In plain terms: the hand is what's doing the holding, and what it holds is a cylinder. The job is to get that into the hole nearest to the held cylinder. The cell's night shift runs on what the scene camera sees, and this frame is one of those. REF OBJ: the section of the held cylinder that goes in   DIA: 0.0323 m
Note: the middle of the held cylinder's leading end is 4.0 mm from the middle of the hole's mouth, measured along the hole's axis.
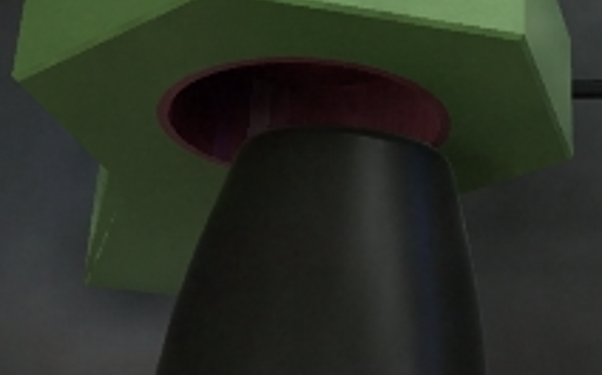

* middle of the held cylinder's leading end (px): (346,148)
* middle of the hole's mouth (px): (304,122)
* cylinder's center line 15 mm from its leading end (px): (333,276)
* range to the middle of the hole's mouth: 20.6 cm
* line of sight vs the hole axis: 66°
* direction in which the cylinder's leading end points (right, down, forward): [0.07, -0.93, 0.37]
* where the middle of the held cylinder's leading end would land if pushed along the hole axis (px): (348,117)
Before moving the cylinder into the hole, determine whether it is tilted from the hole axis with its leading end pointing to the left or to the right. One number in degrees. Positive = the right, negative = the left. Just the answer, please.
2
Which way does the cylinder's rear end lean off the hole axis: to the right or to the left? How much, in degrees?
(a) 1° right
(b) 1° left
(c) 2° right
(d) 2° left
d
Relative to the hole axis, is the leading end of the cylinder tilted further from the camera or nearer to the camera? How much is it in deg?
9° nearer
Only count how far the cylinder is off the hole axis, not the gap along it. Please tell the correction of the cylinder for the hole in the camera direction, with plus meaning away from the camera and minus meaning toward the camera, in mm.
+2.2 mm
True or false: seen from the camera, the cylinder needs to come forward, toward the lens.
False
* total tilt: 9°
